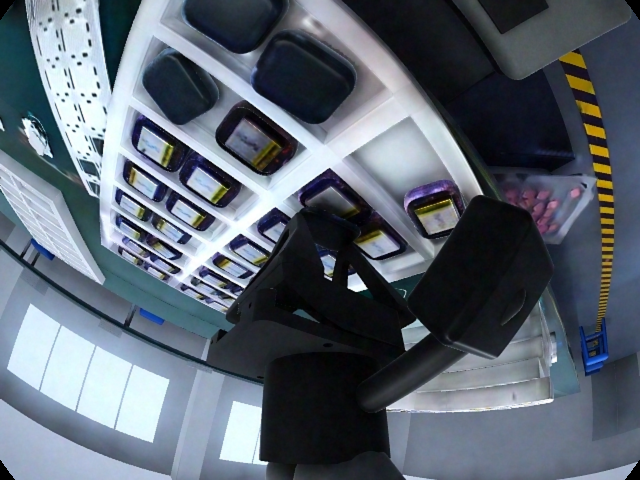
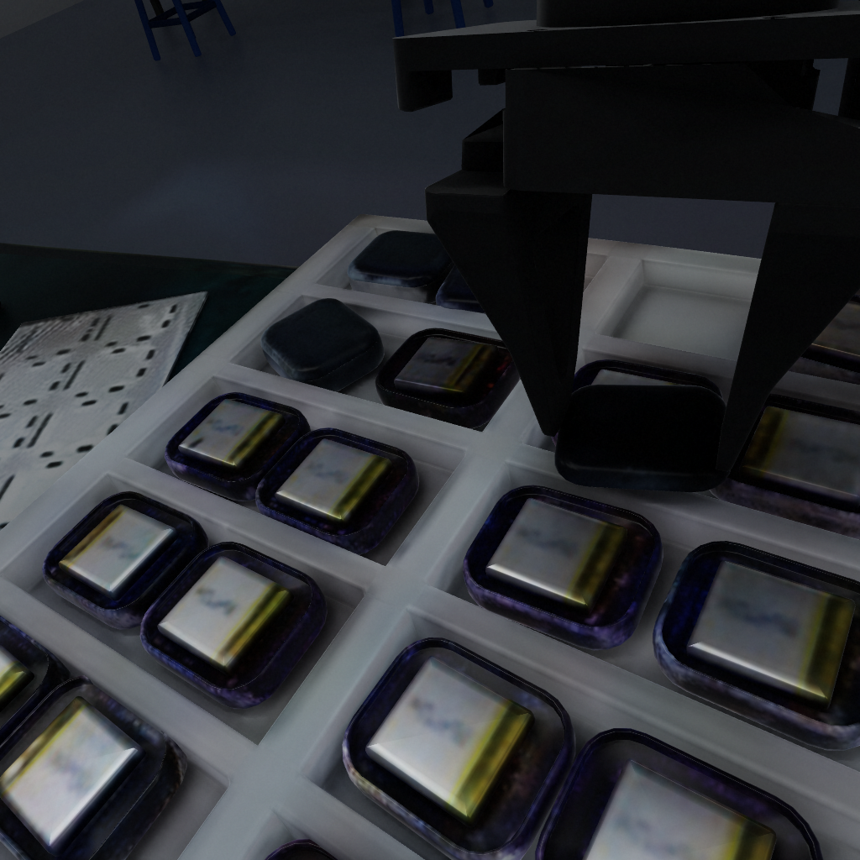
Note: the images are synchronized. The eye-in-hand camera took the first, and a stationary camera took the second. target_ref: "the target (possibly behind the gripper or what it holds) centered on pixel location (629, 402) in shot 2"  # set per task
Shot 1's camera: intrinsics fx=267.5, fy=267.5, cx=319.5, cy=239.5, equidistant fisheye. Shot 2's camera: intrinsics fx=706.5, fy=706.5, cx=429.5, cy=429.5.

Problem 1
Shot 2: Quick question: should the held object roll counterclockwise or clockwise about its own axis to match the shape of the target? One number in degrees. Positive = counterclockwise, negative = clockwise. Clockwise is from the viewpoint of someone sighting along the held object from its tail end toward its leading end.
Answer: -18.0
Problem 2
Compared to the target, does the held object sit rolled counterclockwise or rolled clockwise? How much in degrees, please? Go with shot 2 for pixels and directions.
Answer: 18.0° counterclockwise
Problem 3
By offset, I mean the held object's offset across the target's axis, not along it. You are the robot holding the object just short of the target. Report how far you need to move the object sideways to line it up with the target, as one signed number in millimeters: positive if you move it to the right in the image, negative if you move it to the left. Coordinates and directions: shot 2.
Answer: -3.1 mm
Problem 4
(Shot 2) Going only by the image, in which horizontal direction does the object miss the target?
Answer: Rightward
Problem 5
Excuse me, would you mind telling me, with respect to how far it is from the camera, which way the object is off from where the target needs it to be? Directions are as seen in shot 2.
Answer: Too near the camera
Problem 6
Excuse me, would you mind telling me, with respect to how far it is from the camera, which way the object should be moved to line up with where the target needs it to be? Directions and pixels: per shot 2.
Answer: Farther from the camera
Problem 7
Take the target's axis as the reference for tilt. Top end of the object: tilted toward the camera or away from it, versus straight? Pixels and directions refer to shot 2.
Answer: Toward
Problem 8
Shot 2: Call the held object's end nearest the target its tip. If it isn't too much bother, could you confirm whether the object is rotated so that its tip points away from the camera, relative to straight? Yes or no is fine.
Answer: Yes
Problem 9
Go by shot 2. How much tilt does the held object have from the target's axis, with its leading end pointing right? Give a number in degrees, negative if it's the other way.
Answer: -0.7
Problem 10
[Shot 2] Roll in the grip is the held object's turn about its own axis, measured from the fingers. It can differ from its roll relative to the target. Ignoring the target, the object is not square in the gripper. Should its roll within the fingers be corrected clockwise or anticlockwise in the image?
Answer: Clockwise
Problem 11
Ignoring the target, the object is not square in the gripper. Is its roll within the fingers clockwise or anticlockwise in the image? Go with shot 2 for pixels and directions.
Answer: Anticlockwise
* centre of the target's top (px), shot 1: (332, 208)
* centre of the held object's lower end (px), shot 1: (324, 229)
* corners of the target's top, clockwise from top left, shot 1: (303, 204), (331, 186), (361, 212), (333, 226)
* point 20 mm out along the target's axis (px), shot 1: (327, 231)
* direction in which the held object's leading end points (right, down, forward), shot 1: [0.18, -0.82, 0.55]
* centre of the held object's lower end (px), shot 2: (641, 436)
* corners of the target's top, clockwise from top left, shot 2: (600, 365), (692, 384), (661, 444), (566, 420)
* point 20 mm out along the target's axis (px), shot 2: (627, 351)
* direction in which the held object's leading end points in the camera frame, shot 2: [0.21, 0.68, 0.70]
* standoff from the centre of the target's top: 4.5 mm
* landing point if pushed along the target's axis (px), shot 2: (641, 447)
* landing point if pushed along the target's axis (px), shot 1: (325, 224)
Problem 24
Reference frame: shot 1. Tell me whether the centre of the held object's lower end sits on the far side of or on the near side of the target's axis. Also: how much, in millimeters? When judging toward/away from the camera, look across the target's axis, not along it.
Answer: 19.0 mm to the far side
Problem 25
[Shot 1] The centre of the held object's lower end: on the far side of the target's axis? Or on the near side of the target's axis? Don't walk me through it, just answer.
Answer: far side
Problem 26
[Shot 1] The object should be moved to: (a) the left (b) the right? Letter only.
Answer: b
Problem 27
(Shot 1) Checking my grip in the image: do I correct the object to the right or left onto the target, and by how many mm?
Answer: Right, 2.1 mm
